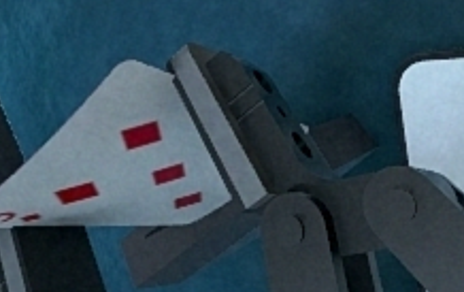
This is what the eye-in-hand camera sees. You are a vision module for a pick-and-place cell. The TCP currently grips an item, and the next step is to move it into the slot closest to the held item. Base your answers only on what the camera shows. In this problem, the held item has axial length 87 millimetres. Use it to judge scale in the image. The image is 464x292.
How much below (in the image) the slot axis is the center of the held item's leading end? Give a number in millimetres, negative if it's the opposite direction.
-7.3

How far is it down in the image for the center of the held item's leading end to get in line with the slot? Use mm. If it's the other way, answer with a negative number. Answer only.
7.3
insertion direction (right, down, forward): [0.51, 0.31, 0.80]
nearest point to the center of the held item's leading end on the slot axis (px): (189, 197)
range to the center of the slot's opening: 19.8 cm
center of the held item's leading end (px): (249, 181)
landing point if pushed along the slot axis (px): (259, 183)

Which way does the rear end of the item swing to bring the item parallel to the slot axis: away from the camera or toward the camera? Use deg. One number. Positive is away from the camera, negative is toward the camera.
-0.3
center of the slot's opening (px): (200, 198)
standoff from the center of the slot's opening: 6.9 mm

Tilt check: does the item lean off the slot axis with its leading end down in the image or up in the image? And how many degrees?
up, 0.4 deg

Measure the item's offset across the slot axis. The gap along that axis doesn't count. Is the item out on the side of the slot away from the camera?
No
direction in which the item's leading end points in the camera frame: [0.52, 0.31, 0.80]
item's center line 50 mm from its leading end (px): (151, 167)
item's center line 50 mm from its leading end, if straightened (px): (152, 166)
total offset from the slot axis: 24.1 mm
